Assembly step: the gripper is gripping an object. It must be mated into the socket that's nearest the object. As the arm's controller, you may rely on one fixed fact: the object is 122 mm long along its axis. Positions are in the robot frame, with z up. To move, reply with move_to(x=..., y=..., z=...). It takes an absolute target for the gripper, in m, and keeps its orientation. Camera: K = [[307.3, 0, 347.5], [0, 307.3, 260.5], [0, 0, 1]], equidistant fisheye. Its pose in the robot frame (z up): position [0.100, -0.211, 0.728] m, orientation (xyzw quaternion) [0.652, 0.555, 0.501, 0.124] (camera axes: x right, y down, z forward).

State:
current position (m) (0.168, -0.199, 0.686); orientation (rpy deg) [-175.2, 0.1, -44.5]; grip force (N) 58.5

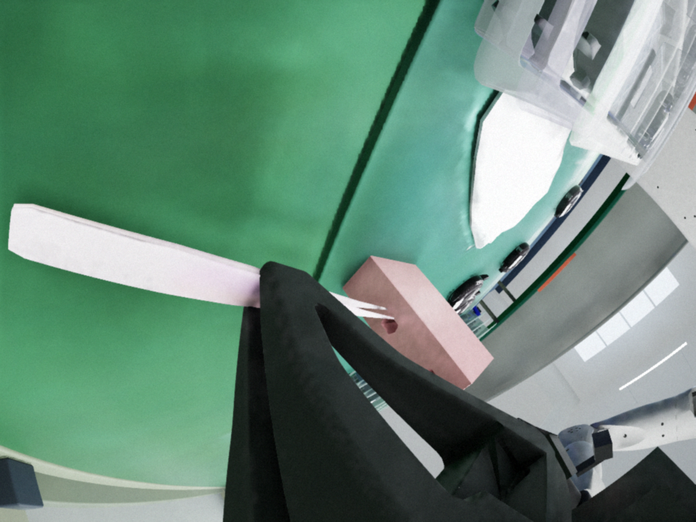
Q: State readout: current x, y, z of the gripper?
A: (0.168, -0.199, 0.686)
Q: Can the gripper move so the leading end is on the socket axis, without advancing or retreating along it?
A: move_to(x=0.171, y=-0.201, z=0.689)
